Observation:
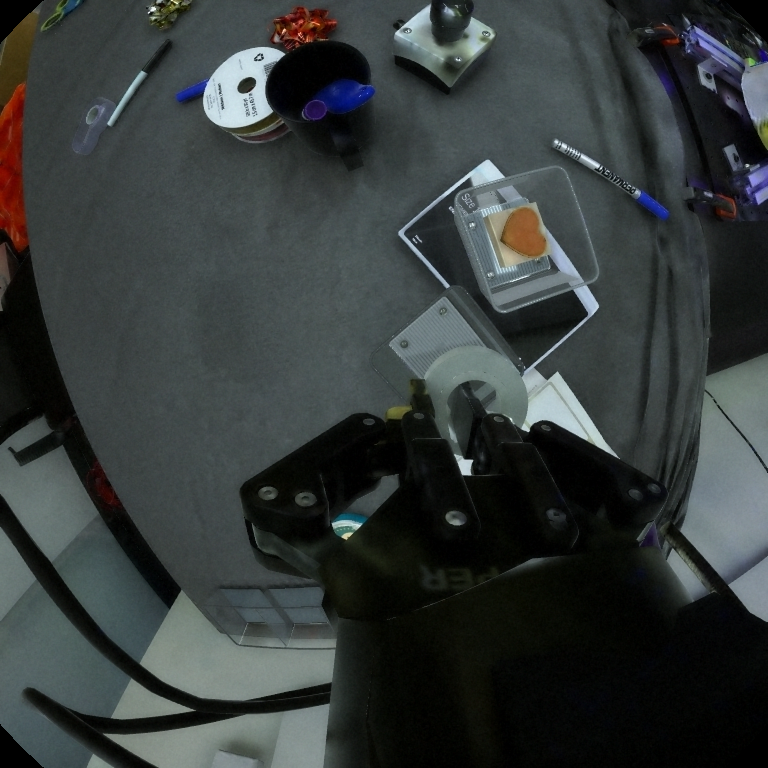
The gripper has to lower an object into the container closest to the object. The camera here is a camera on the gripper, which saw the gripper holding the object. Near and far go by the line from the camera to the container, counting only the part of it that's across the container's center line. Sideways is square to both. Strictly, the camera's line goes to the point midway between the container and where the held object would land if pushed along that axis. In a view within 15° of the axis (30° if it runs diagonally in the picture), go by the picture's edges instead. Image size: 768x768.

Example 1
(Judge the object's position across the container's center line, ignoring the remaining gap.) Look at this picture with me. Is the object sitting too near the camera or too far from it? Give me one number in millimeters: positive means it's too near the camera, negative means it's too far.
+12.0 mm

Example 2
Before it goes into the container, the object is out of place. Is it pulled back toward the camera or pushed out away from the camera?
Pulled back

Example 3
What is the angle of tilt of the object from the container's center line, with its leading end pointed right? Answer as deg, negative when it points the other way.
4

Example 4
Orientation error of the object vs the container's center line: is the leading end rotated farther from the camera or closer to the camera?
Farther

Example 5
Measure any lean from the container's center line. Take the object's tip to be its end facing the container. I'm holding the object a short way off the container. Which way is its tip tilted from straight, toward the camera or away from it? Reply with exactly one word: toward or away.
away

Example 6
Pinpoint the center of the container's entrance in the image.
[449, 365]

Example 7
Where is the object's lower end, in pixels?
[471, 395]

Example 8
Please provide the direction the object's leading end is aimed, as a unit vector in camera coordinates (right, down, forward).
[0.15, -0.27, 0.95]
